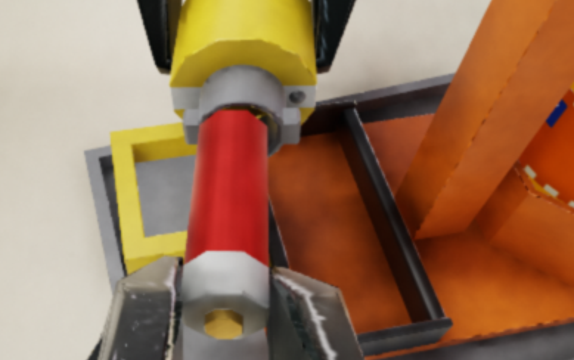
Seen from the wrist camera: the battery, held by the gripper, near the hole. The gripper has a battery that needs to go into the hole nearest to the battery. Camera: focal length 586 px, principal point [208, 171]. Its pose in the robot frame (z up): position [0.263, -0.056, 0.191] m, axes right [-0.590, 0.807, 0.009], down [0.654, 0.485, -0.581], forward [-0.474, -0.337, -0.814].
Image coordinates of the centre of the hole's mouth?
[241, 134]
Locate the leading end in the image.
[233, 133]
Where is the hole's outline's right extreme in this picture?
[279, 136]
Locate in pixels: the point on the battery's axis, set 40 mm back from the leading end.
[225, 297]
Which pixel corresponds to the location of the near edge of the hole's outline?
[242, 107]
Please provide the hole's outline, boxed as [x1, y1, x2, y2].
[204, 107, 278, 159]
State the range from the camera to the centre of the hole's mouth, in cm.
13.1 cm
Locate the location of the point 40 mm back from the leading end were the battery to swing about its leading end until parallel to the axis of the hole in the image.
[224, 307]
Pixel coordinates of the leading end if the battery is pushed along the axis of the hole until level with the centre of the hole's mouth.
[234, 118]
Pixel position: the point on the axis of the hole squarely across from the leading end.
[240, 150]
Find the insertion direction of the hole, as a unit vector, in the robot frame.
[-0.84, -0.53, -0.08]
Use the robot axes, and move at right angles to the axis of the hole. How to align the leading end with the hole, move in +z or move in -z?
-z
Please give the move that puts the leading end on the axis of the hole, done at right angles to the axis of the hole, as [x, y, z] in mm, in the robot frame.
[-0.6, 1.7, -5.0]
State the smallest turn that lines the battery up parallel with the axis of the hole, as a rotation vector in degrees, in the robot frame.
[-3, 4, 0]
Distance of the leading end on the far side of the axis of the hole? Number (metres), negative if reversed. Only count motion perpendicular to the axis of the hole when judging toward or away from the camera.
-0.0050
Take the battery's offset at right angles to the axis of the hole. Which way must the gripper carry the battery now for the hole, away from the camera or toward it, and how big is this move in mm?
Away from the camera, 5.0 mm.
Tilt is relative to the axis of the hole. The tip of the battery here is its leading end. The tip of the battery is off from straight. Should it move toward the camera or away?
toward
